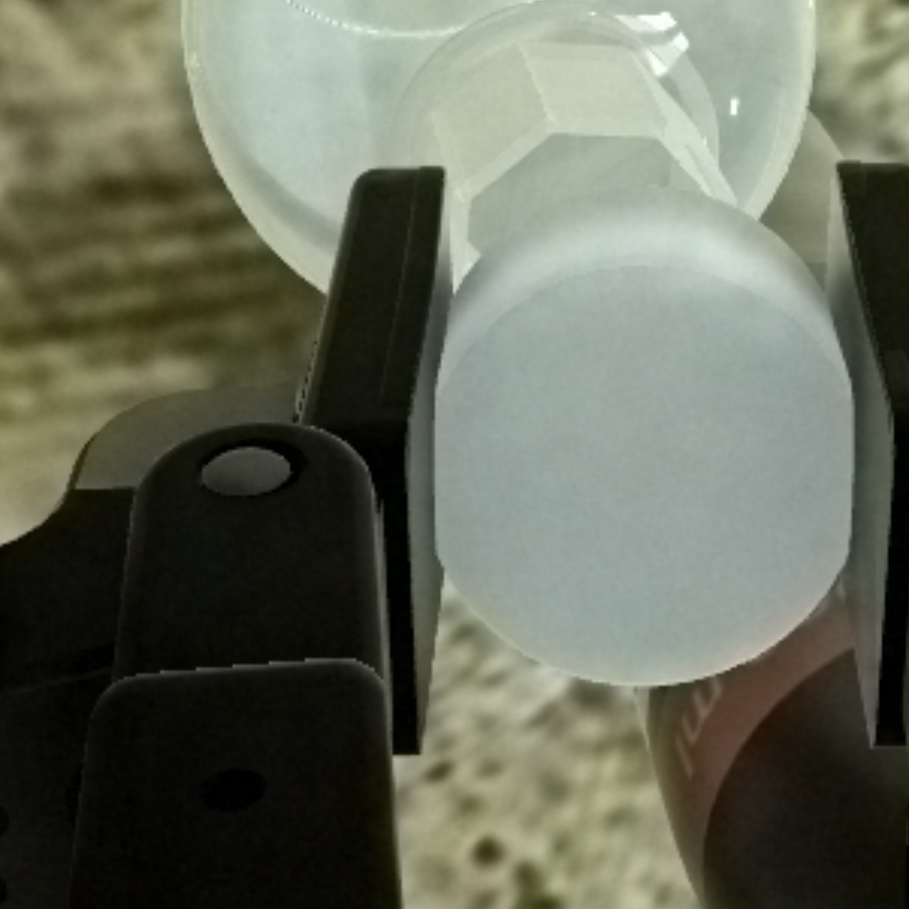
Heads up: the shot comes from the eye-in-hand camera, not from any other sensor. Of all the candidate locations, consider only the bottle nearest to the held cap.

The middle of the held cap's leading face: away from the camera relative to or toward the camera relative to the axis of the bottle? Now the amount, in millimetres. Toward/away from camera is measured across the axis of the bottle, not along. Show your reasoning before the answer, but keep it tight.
Leading end at [638, 385], bottle at [591, 252]
Gap along the axis ≈ 16.8 mm
Pushed straight on, it lands at [597, 279]
Its miss has a component of 26.7 px away from the camera
Scale that way ≈ 11.59 px/mm
Offset = 26.7 / 11.59 = 2.3 mm
Answer: Away, 2.3 mm
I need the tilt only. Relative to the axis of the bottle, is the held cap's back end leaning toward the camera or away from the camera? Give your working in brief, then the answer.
Leading end at [638, 385]
10 mm back along its center line: [641, 434]
If it were straight, that would be at [667, 458]
The difference has a component of 29.3 px toward the camera
At about 12.97 px/mm, that's 29.3 / 12.97 = 2.3 mm
Its back end leans asin(2.3 / 10) = 13° that way, so its leading end points away from the camera
Answer: Toward
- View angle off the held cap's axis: 19°
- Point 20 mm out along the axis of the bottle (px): [641, 379]
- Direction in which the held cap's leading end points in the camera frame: [-0.03, -0.18, 0.98]
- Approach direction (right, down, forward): [-0.20, -0.34, 0.92]
